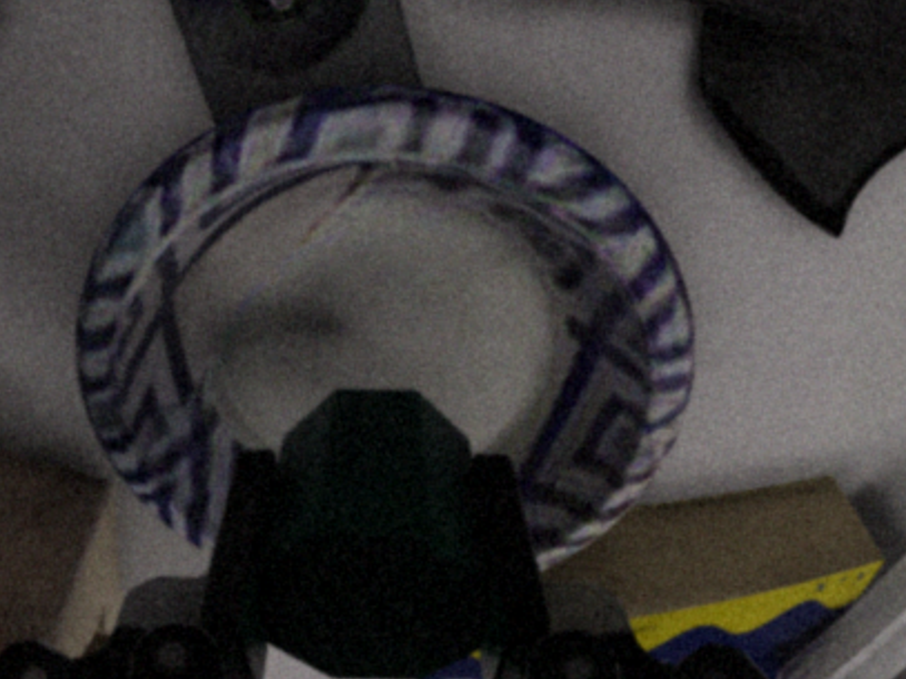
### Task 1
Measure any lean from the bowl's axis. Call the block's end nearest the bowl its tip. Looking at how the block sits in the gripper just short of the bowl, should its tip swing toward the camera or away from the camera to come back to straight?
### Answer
Its tip should swing 8° toward the camera.
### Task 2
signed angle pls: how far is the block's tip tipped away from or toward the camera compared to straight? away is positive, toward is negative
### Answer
+8°
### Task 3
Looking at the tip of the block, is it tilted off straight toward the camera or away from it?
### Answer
Away
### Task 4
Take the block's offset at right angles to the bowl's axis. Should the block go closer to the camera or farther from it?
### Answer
Farther
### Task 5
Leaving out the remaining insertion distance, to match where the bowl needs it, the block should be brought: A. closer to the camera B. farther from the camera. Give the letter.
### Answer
B
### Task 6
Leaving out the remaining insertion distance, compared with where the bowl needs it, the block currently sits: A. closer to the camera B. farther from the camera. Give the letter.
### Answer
A
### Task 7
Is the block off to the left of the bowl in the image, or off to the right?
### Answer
It's off to the left.
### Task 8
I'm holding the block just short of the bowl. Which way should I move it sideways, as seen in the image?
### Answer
Right.
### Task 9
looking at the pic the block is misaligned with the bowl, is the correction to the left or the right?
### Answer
to the right
